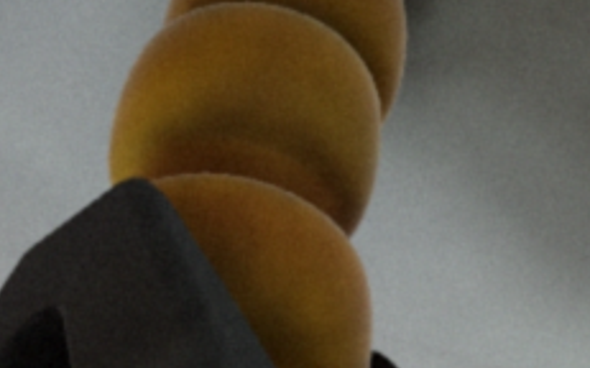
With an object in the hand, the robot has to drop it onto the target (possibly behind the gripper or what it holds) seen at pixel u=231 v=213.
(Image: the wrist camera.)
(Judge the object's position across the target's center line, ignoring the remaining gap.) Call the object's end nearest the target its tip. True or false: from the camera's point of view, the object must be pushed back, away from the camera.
True
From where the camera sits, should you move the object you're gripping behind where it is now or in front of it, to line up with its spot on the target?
Behind
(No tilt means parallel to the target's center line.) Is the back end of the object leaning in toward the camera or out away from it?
toward
